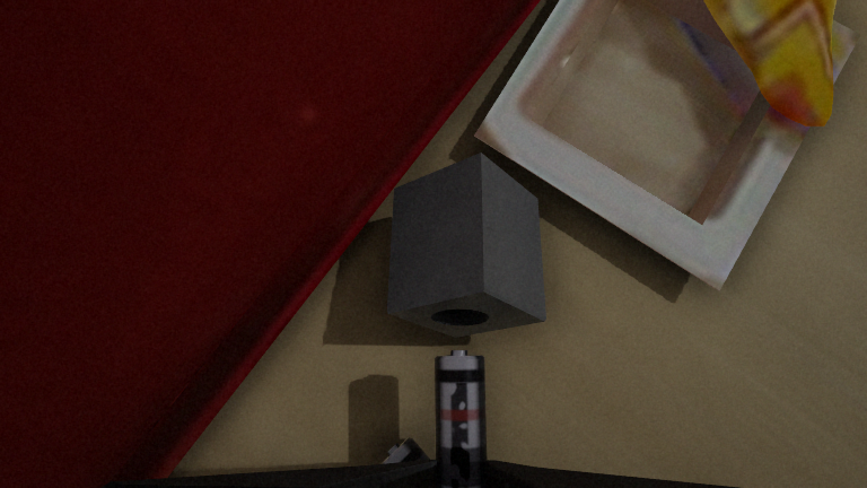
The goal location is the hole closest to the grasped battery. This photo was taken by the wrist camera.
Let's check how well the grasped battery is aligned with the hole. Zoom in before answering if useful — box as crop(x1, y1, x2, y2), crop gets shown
crop(340, 228, 600, 488)
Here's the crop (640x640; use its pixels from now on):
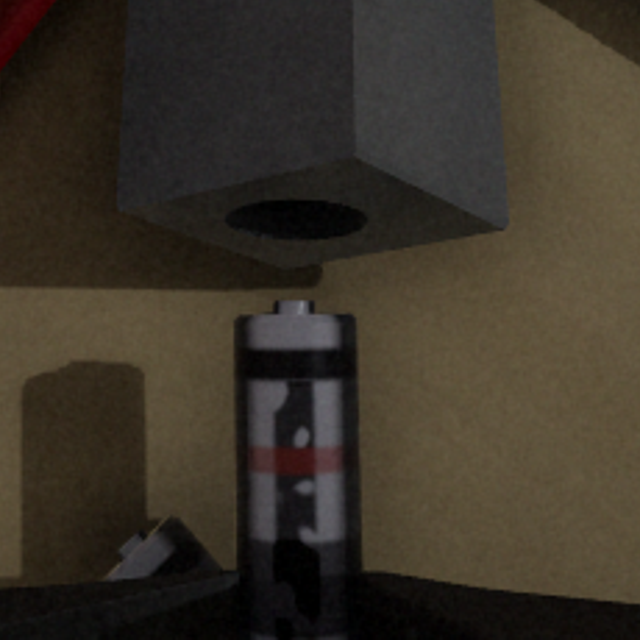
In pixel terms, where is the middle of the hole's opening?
(296, 221)
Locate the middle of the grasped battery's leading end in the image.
(294, 300)
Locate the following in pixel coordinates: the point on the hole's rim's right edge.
(368, 221)
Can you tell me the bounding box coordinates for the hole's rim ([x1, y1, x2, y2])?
[225, 199, 366, 240]
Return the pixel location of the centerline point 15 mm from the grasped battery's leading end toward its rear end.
(297, 489)
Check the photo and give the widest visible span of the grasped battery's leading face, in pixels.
123
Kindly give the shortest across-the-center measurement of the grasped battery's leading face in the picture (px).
4
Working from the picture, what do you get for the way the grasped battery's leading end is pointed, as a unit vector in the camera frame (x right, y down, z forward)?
[-0.01, -0.99, 0.16]
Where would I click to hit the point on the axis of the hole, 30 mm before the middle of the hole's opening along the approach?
(296, 592)
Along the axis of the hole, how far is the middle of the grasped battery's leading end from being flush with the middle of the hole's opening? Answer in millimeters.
7.9 mm
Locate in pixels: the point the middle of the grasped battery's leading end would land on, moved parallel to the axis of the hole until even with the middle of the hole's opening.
(294, 209)
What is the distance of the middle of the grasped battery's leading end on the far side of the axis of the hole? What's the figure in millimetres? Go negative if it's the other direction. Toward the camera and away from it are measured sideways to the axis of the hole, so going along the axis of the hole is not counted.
-3.4
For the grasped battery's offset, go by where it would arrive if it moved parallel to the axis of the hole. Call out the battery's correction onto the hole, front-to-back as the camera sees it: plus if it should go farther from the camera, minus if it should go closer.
+3.4 mm
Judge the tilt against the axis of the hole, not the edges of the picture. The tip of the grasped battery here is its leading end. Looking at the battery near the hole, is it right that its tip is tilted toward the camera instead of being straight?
Yes
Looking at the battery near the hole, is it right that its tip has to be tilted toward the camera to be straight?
No
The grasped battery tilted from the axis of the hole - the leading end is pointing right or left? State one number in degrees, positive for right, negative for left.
-1
